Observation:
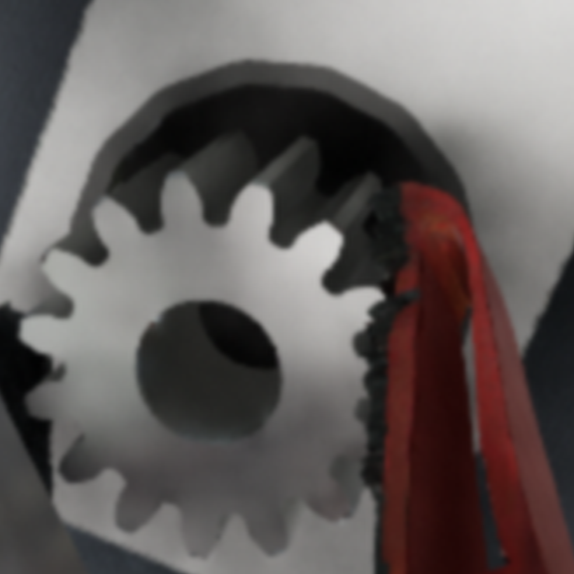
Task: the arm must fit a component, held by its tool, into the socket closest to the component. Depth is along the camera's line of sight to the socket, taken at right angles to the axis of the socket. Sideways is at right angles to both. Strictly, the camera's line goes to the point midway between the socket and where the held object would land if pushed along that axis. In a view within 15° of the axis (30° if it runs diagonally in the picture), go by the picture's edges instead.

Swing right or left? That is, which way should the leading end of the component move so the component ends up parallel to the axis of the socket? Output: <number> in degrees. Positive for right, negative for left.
-5
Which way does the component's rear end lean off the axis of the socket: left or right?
left
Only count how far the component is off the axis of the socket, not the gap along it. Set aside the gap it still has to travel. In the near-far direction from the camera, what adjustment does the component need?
Move it nearer the camera.
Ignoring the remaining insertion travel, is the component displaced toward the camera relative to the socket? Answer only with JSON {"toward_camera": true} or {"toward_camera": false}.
{"toward_camera": false}
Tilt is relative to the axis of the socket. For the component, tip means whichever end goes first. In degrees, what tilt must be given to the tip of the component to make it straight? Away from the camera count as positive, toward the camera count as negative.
+4°
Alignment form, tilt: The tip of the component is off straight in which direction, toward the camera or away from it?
The tip is off straight by 4° toward the camera.
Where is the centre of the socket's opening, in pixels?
[270, 267]
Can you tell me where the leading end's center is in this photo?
[261, 307]
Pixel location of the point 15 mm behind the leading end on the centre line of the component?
[231, 344]
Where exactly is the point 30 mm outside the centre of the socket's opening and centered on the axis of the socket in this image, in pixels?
[238, 332]
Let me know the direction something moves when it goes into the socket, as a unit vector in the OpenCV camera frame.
[0.14, -0.24, 0.96]
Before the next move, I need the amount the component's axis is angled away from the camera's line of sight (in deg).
20
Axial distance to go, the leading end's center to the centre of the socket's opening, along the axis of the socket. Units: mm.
Unclear from nearly end-on: probably 0 to 14 mm. A look from the side would help.
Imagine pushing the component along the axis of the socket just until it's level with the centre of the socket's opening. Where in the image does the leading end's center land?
[265, 297]
